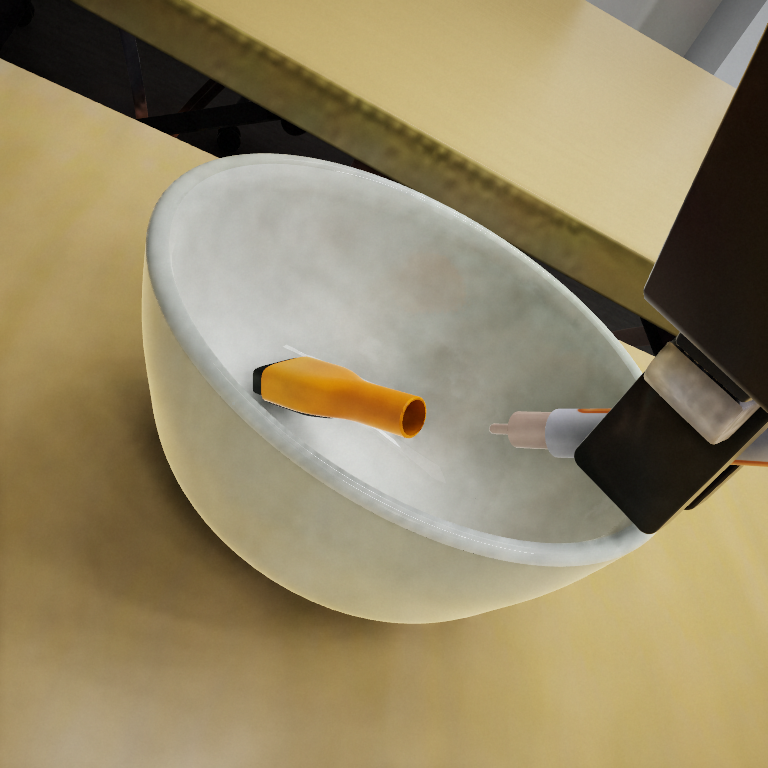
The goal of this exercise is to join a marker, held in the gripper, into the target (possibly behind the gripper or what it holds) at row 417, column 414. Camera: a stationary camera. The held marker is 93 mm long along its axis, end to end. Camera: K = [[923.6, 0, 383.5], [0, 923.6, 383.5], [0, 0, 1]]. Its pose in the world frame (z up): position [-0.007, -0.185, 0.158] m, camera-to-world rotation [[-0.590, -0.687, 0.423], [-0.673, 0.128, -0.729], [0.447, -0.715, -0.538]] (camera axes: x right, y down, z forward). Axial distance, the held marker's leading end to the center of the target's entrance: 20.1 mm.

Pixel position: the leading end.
(490, 428)
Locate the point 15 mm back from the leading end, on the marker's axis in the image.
(547, 430)
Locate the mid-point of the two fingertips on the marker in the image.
(634, 478)
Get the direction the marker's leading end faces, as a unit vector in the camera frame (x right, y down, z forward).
[-0.74, 0.01, 0.67]
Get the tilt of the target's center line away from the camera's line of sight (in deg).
55.0
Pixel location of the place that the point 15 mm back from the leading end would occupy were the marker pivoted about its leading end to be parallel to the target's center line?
(548, 445)
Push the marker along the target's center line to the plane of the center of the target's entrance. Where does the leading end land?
(419, 407)
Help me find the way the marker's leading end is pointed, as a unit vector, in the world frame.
[0.71, 0.01, -0.70]
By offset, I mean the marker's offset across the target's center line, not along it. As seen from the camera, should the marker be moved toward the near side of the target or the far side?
near
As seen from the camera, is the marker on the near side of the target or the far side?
far
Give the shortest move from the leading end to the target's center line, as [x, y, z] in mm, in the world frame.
[-1.2, 2.0, -1.8]
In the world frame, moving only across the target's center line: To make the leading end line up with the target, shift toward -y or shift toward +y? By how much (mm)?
2.0 mm +y
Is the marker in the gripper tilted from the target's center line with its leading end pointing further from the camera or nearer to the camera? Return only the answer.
Further
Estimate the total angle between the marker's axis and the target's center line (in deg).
13.7
